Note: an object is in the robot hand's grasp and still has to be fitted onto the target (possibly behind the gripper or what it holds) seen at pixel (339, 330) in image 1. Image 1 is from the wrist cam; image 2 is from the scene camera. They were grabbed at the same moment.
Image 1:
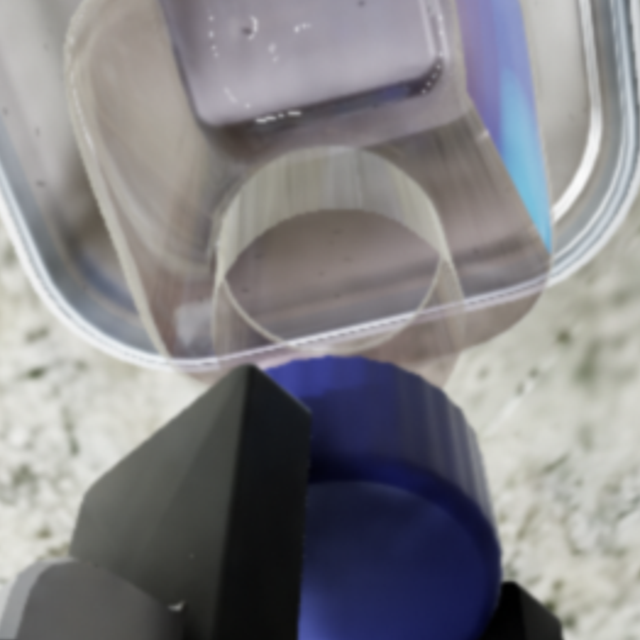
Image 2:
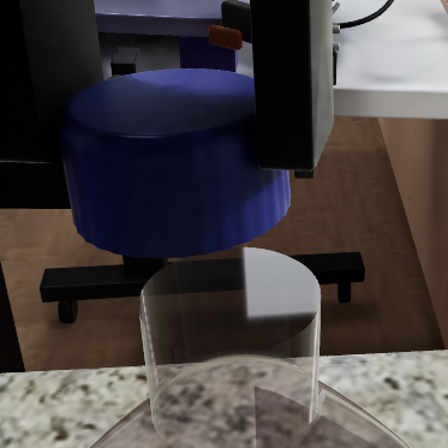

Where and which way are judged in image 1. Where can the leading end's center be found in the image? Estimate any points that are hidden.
(332,487)

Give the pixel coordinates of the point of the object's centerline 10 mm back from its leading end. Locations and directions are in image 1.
(337,550)

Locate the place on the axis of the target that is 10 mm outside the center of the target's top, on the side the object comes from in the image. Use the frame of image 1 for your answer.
(344,374)

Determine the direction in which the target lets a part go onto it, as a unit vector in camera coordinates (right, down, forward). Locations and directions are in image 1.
[-0.07, -0.54, 0.84]

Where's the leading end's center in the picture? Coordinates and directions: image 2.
(185,204)

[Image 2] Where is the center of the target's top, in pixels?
(232,296)

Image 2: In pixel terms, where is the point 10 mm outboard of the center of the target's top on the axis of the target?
(229,238)

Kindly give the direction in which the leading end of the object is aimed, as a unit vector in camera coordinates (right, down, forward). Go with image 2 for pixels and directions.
[-0.03, 0.88, 0.47]

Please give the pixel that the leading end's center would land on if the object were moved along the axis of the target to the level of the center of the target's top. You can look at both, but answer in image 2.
(189,252)

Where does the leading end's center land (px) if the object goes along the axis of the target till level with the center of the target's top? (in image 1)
(329,444)

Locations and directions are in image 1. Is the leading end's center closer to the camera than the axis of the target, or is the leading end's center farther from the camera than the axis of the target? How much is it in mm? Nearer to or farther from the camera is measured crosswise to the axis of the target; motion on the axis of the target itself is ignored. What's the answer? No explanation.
13.3 mm farther

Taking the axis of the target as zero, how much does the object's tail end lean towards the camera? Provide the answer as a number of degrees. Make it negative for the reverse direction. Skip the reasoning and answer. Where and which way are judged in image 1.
-4.9

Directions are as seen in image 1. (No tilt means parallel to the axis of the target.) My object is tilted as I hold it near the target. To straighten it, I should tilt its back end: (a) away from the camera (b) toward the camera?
b

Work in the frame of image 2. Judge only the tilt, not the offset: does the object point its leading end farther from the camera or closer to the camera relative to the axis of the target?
closer

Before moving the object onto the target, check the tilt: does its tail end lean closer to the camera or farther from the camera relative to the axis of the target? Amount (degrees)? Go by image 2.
4.0° farther
